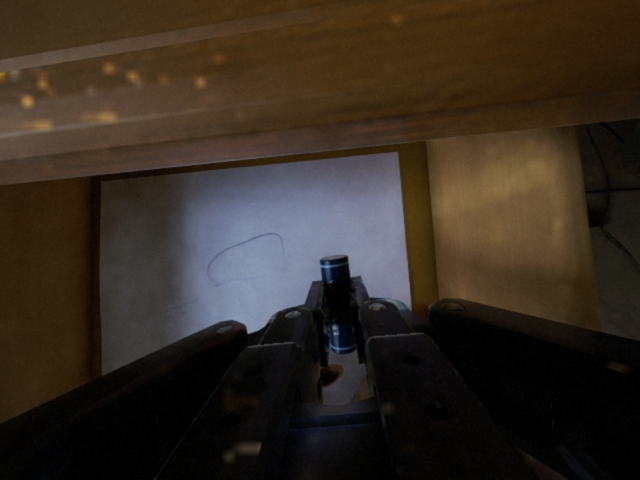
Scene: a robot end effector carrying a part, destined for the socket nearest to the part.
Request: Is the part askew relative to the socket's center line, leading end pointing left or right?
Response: Left
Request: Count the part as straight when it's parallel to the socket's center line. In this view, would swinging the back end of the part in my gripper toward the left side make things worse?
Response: No
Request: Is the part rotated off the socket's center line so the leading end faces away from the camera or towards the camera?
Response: Away
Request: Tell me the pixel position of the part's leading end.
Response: [344, 348]
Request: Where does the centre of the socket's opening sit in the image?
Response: [324, 375]
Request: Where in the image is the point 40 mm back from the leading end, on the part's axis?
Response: [334, 272]
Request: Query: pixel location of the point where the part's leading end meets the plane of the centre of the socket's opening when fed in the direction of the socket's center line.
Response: [350, 365]
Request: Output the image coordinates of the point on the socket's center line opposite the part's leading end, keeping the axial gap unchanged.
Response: [318, 357]
